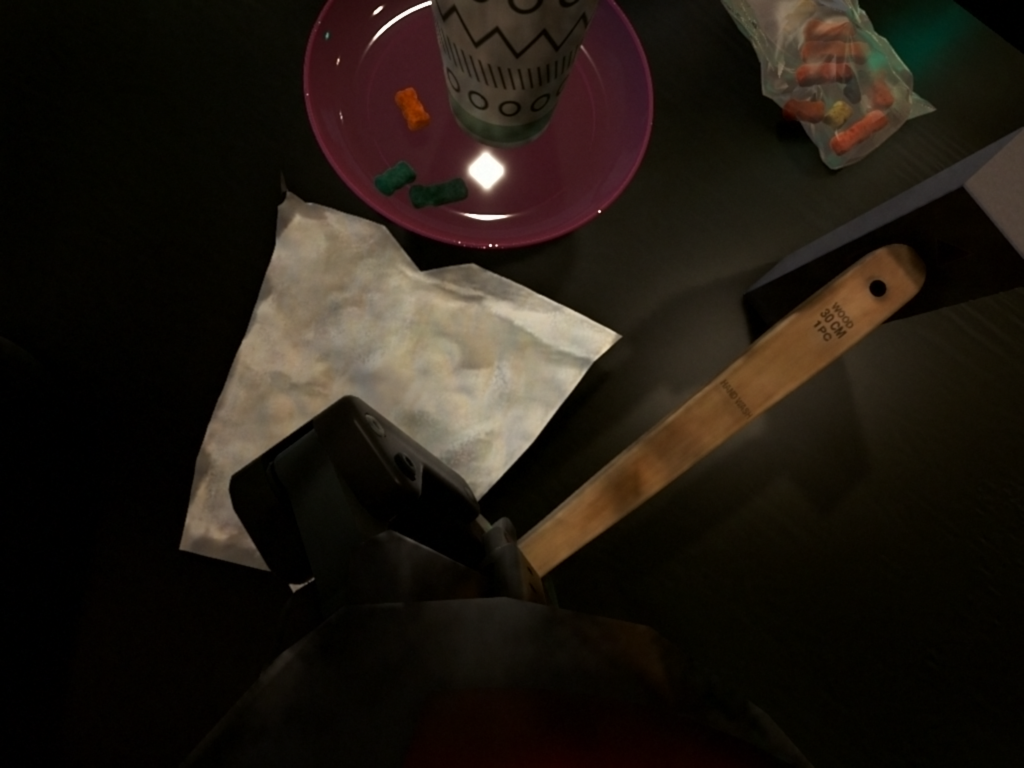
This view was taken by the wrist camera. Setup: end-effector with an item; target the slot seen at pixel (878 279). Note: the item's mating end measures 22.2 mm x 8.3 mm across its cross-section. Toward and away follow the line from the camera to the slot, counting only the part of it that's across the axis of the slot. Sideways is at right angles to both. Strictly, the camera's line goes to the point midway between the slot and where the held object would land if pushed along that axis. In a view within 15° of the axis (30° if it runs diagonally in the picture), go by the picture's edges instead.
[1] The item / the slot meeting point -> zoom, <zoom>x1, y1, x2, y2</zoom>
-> <zoom>714, 110, 1024, 420</zoom>
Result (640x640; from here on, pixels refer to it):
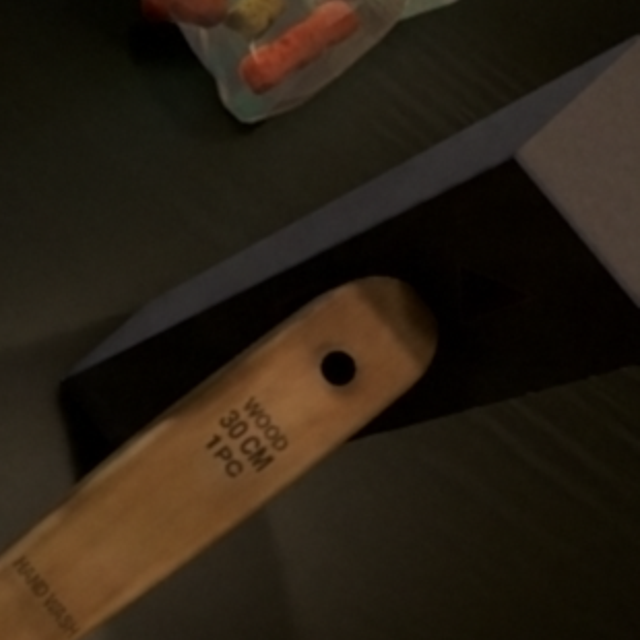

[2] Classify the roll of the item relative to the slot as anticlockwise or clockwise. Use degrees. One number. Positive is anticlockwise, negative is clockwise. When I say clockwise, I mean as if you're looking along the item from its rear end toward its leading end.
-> 1.1

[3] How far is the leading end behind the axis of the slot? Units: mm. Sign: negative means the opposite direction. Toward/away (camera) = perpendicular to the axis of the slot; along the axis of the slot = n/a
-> -19

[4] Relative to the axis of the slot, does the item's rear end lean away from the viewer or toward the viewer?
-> Away

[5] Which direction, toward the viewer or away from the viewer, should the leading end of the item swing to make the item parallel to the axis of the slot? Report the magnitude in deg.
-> Away, 3.7°
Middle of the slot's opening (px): (339, 349)
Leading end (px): (407, 305)
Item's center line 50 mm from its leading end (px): (207, 465)
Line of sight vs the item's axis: 45.0°
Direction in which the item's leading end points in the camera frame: [0.80, -0.60, 0.09]
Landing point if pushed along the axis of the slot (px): (419, 294)
